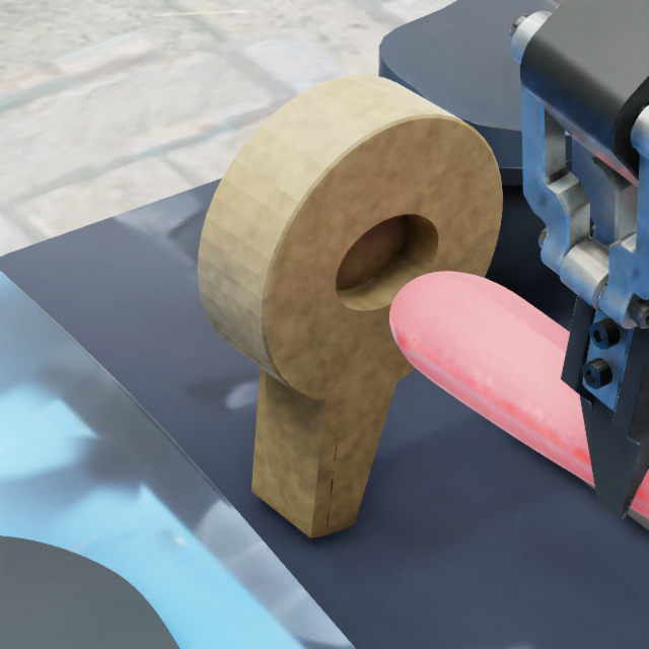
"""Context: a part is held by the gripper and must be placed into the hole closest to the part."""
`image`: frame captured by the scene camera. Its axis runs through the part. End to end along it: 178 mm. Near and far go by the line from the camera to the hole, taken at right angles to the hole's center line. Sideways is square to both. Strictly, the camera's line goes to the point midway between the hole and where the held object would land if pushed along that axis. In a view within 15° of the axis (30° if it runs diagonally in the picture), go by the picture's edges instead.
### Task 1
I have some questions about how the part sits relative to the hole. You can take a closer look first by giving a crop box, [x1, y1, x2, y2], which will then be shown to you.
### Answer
[250, 190, 630, 570]
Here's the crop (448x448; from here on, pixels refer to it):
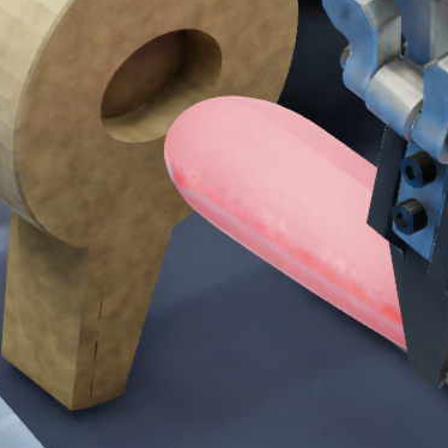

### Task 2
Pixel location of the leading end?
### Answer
(196,129)

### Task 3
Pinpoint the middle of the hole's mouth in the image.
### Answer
(162,86)

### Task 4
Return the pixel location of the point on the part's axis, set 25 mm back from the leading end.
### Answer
(283,183)

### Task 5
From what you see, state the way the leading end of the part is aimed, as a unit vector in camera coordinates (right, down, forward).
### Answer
[-0.63, -0.42, 0.66]

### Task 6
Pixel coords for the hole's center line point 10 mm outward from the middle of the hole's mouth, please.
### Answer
(195,108)

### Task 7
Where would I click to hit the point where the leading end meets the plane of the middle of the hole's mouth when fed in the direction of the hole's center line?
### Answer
(161,106)

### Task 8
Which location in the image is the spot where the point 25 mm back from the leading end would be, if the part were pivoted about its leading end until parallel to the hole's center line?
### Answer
(284,186)

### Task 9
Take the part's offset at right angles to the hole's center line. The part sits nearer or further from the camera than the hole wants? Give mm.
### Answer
Further, 3.3 mm.

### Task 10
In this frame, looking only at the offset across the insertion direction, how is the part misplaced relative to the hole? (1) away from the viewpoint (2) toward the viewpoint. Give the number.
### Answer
1

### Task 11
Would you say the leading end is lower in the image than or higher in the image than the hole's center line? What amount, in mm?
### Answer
3.4 mm lower

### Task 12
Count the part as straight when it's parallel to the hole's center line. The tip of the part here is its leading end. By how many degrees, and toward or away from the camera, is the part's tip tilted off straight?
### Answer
2 degrees, away from the camera.

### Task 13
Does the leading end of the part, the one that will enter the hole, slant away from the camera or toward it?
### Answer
away

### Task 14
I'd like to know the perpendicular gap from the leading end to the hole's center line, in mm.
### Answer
4.7
